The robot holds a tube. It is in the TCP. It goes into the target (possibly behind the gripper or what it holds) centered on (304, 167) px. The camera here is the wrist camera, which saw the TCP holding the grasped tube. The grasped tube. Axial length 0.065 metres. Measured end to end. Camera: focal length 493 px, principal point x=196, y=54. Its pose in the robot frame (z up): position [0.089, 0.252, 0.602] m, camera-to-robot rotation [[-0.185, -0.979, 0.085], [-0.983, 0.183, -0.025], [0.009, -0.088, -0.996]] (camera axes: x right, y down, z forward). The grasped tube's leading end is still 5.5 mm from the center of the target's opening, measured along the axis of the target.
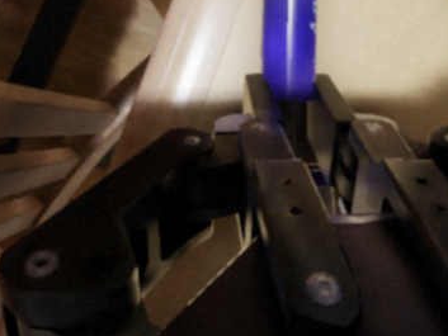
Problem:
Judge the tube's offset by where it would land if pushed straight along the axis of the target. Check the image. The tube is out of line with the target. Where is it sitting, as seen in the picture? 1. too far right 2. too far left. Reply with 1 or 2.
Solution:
2
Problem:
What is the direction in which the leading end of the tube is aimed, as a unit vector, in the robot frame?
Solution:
[-0.98, 0.20, -0.09]
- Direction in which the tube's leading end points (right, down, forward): [-0.02, 1.00, 0.00]
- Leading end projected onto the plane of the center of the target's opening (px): x=288, y=168
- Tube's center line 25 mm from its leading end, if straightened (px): x=281, y=78
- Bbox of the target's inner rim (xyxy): [282, 164, 327, 170]
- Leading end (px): x=287, y=152
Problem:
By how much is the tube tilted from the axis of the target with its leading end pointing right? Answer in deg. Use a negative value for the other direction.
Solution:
-5
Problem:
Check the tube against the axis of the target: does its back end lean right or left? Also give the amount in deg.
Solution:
5° right
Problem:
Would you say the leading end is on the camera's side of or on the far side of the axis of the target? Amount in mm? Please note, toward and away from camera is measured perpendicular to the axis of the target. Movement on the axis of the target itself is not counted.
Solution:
Can't tell exactly from this view: somewhere between 9.0 mm to the camera's side and 4.0 mm to the far side. I'd look again from closer, or from another side.
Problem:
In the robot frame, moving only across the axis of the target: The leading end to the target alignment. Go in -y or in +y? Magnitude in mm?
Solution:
5.8 mm -y
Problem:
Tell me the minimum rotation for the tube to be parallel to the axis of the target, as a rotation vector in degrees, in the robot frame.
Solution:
[1, 5, 4]
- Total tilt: 7°
